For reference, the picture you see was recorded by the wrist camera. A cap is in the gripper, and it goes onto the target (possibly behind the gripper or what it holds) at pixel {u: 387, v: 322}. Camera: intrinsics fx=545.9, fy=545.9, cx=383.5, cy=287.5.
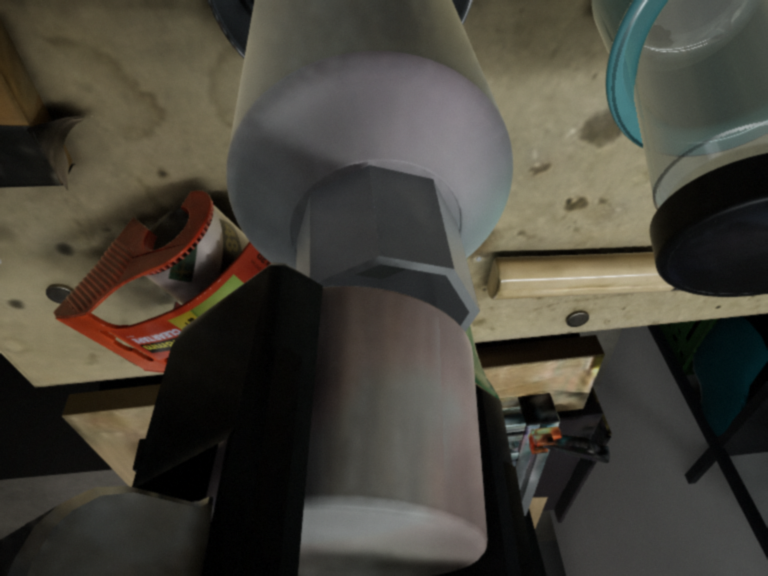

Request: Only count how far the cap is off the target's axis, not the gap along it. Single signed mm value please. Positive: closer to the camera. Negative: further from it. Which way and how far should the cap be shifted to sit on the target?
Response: 1.5
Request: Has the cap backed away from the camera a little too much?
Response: Yes
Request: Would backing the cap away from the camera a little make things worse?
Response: Yes
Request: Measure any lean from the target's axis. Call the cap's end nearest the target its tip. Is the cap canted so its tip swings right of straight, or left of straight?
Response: Right
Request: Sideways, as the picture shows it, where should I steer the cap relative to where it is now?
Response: Further right
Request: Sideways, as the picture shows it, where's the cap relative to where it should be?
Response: Too far left
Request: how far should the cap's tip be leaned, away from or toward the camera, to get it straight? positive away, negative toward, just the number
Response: +2.5°
